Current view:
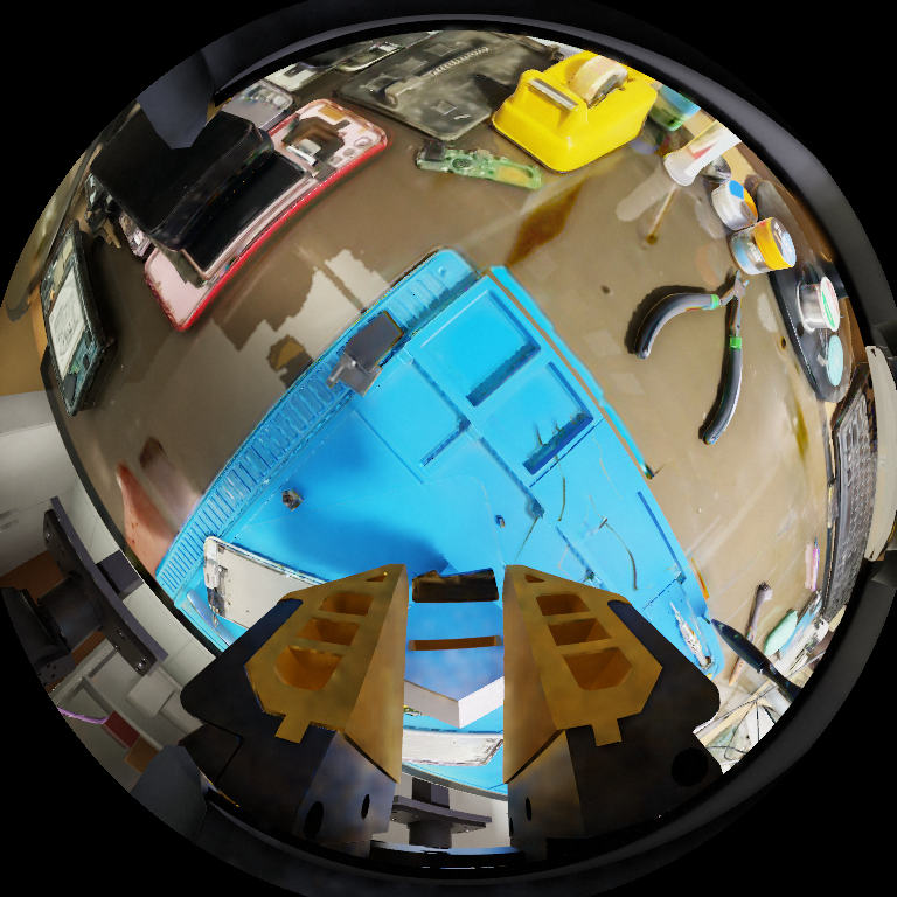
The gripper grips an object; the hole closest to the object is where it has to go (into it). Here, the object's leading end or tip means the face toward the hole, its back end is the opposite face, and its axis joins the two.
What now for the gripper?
Swing the object's back end 8° toward the camera, pivoting on its leading end. Roll it 3° counterclockwise, as seen from its back end. Shift the object 5.1 mm away from the camera. Then push it straight in.
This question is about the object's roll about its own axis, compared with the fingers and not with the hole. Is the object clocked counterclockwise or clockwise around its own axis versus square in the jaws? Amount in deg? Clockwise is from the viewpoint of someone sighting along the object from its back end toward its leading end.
0°
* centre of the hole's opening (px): (454, 643)
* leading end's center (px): (455, 601)
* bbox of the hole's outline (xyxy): [412, 635, 497, 650]
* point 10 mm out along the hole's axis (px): (453, 624)
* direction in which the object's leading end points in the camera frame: [0.03, 1.00, 0.05]
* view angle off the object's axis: 60°
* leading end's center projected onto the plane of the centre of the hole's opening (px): (458, 653)
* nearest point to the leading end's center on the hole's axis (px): (451, 592)
